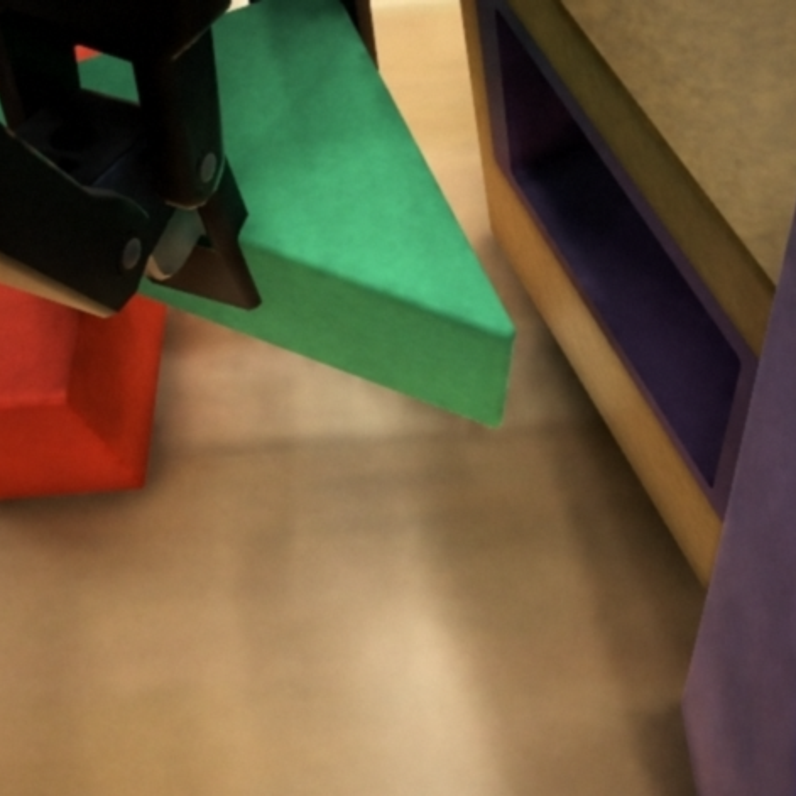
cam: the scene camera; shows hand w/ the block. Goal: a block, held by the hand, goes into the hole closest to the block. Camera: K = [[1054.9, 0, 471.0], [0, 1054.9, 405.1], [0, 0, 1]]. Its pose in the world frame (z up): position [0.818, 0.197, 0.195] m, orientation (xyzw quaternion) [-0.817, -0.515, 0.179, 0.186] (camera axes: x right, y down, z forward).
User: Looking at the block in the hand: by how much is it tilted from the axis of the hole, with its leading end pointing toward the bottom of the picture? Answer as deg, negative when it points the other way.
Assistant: +1.4

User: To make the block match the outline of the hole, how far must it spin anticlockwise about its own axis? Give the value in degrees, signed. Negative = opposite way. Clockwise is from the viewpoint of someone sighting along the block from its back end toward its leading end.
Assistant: +9.0

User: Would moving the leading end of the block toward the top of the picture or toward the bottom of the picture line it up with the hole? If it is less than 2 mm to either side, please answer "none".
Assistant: down

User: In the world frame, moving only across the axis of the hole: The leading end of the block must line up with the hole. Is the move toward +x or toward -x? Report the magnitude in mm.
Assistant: 25.6 mm +x

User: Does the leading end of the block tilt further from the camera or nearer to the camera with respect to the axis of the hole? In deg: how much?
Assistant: 3.4 degrees further

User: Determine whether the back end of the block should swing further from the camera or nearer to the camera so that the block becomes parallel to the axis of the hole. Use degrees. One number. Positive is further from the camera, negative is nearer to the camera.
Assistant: +3.4

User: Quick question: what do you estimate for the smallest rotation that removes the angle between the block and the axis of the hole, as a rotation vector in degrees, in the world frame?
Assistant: [4, 0, -1]

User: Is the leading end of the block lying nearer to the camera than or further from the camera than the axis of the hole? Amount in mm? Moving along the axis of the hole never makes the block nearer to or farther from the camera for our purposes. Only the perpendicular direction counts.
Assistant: 18.8 mm further

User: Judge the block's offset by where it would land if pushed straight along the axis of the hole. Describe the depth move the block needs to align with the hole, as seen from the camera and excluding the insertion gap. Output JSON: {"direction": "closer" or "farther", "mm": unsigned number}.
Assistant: {"direction": "closer", "mm": 18.8}

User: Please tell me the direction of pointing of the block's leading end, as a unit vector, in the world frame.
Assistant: [-0.02, 1.00, -0.06]

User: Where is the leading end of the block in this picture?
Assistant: [420, 206]

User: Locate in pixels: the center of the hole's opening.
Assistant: [602, 246]

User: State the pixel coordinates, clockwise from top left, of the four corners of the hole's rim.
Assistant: [494, 3], [742, 358], [712, 491], [511, 173]

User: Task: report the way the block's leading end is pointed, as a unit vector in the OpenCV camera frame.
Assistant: [0.91, -0.38, 0.18]

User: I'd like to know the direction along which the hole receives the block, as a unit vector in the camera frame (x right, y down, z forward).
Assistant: [0.91, -0.40, 0.12]

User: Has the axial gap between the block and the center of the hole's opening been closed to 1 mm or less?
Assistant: no

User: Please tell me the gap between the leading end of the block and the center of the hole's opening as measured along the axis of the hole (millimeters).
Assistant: 22.2

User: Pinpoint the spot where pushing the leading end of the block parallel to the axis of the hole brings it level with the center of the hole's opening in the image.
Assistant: [535, 159]

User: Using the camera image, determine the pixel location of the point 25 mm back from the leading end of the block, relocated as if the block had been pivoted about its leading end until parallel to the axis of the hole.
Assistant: [287, 261]

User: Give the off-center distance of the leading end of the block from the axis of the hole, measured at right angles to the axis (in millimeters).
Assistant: 25.9
